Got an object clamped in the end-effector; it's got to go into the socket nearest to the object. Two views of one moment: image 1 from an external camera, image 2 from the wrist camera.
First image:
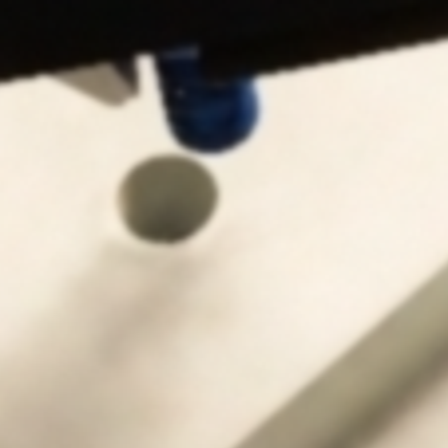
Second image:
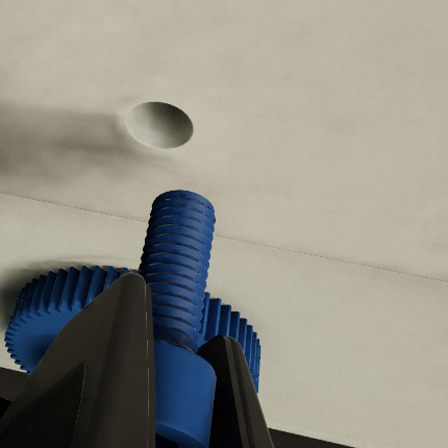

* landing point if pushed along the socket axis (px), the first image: (229, 179)
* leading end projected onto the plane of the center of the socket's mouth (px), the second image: (194, 146)
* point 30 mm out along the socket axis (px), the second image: (114, 329)
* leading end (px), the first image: (213, 116)
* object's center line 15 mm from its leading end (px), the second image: (165, 317)
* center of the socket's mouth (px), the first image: (166, 198)
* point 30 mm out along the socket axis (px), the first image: (117, 19)
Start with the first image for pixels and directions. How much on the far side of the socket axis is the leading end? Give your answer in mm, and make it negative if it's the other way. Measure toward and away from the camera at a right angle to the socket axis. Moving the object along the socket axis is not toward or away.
0
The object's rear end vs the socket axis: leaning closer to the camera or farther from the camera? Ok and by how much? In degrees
1.7 degrees closer
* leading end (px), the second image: (184, 209)
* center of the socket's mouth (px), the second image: (159, 126)
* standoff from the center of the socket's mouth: 11 mm
